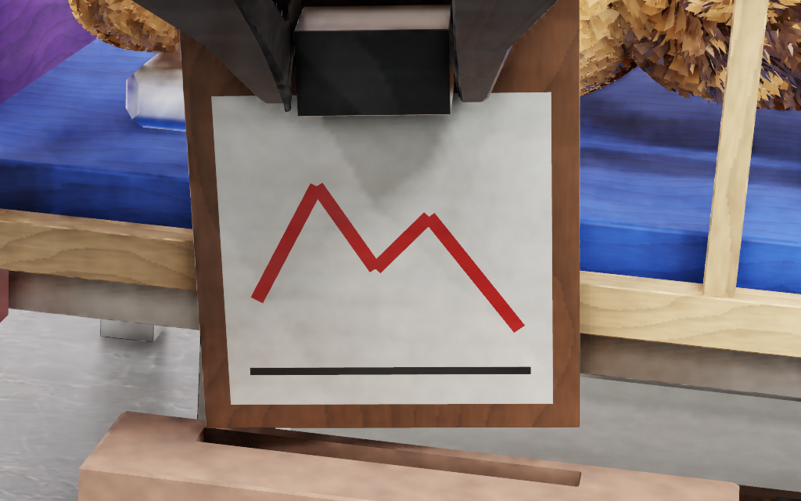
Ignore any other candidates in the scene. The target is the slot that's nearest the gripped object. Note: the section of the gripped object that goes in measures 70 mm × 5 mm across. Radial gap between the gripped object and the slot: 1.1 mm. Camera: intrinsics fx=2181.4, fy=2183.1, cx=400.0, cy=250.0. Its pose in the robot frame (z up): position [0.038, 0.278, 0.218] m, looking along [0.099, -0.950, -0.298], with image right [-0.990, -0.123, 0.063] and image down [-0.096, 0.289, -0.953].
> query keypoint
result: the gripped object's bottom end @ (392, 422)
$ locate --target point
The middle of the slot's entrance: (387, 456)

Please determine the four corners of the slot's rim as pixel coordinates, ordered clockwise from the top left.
(204, 427), (581, 471), (578, 486), (195, 441)

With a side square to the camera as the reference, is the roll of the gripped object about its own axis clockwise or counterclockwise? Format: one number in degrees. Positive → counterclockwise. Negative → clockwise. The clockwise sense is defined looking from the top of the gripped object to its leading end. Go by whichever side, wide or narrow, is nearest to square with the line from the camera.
-4.4

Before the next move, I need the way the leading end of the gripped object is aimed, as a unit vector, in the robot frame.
[-0.08, -0.07, -0.99]

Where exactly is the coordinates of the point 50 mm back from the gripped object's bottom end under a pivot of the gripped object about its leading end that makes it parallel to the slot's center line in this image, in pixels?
(409, 165)

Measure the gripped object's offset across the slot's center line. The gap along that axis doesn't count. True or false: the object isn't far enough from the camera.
False

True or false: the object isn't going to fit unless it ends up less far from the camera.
True

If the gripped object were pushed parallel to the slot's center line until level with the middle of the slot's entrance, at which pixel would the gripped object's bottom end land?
(390, 450)

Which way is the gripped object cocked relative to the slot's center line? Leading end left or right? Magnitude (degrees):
right, 5.2°

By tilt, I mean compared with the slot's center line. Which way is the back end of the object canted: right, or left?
It's canted left.

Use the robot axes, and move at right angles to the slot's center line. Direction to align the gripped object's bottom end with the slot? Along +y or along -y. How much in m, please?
+y, 0.0029 m

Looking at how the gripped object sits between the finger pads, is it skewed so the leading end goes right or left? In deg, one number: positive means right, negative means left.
0.0

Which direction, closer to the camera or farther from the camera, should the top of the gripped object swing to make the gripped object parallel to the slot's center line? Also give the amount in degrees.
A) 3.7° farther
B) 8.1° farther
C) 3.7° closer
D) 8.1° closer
A

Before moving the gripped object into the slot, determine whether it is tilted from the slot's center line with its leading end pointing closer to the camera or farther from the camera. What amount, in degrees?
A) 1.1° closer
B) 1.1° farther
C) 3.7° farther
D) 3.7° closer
C

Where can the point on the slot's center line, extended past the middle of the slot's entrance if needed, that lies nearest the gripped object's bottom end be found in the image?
(389, 428)

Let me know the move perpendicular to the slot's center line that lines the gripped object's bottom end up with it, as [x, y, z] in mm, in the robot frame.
[0.2, 2.9, 0.0]

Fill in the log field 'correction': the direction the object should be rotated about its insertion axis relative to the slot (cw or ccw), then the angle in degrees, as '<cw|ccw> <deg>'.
cw 5.5

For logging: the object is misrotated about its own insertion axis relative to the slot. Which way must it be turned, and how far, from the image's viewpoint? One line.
clockwise 5.5 degrees

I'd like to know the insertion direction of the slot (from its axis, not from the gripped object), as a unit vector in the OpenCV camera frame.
[-0.06, 0.95, 0.30]

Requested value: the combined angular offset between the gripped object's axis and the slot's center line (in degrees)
6.4°
